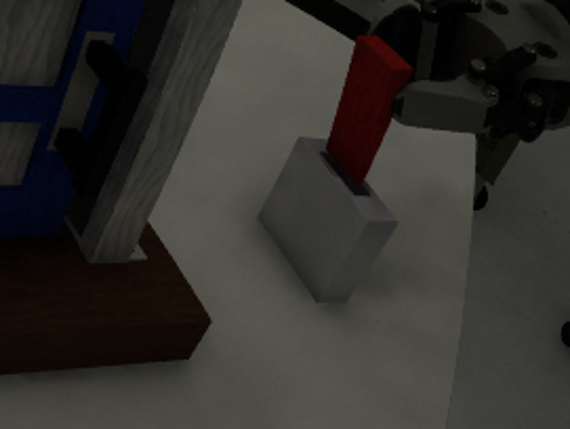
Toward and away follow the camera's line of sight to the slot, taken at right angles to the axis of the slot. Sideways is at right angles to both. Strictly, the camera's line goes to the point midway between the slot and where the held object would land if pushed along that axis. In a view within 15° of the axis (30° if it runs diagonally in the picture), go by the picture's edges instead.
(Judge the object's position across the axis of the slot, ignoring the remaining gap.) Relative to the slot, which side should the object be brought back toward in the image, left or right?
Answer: Right
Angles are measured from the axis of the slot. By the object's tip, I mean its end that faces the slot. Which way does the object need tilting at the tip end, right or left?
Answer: Left
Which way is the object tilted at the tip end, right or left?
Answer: Right
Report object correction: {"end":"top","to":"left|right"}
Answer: {"end":"top","to":"right"}
